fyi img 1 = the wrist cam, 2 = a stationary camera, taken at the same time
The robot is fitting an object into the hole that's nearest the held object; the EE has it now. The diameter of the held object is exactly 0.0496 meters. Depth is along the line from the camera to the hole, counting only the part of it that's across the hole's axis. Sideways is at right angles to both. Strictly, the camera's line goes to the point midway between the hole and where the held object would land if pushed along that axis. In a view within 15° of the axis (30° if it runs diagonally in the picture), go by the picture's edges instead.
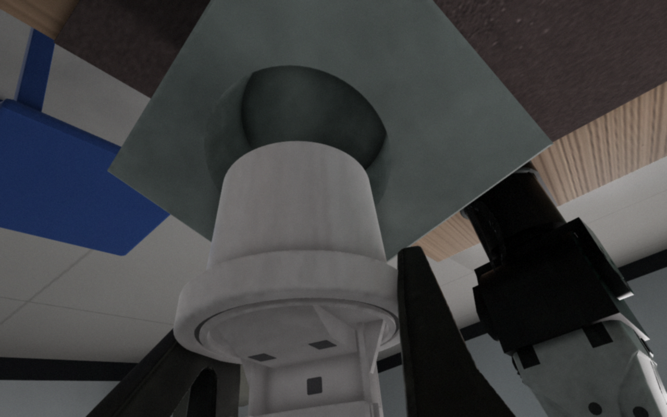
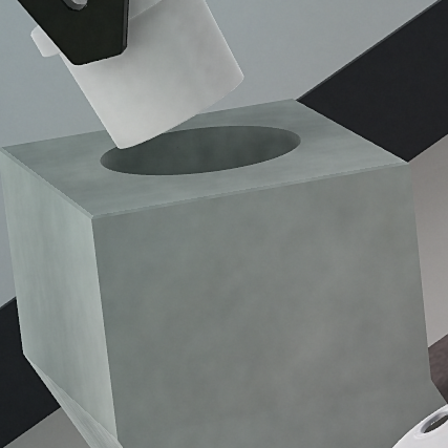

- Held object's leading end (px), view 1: (297, 193)
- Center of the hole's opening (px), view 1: (296, 164)
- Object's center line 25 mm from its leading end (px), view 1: (299, 278)
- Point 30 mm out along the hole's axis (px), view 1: (272, 222)
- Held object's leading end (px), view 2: (181, 112)
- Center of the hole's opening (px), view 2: (200, 150)
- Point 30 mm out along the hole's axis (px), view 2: (188, 41)
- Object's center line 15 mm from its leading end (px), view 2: (153, 64)
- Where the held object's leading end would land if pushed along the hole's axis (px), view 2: (185, 151)
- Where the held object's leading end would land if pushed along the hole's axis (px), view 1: (304, 175)

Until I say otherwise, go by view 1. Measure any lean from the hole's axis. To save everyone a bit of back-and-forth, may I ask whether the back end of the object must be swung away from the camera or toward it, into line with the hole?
Toward

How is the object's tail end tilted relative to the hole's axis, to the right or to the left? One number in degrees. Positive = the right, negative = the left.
16

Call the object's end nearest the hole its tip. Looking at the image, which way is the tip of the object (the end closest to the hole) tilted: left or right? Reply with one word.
left

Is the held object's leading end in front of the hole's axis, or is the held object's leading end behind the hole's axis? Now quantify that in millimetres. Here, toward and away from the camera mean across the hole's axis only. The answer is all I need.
Behind, 2.5 mm

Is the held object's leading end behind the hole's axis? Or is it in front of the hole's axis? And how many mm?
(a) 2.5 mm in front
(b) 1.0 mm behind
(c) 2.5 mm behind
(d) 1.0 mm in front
c

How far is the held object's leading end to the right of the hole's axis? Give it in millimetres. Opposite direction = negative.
3.2

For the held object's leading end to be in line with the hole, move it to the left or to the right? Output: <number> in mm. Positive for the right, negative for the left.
-3.2
